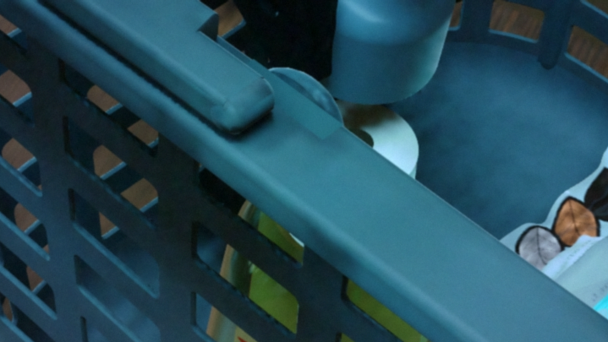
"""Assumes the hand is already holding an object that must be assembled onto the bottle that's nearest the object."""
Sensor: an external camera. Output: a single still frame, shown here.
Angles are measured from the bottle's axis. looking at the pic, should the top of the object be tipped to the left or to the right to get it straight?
left
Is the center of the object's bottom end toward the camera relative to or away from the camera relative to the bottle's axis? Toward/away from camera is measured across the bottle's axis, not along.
Away
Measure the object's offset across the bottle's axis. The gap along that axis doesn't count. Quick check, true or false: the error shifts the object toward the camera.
False
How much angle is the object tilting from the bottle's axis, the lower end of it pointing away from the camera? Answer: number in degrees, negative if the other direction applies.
5
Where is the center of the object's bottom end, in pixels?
(360, 42)
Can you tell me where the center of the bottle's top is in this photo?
(355, 142)
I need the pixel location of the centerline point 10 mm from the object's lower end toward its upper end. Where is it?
(369, 11)
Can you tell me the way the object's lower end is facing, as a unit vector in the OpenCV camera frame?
[-0.15, 0.58, 0.80]
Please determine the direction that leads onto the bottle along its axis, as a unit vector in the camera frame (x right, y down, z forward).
[-0.08, 0.66, 0.74]
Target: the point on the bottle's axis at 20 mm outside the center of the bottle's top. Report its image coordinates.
(365, 77)
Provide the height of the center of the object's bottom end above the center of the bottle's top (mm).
19 mm
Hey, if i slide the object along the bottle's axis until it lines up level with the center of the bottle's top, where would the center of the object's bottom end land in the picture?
(352, 104)
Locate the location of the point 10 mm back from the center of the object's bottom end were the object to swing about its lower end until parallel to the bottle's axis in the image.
(365, 7)
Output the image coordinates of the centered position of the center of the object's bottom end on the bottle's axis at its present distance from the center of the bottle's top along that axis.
(364, 80)
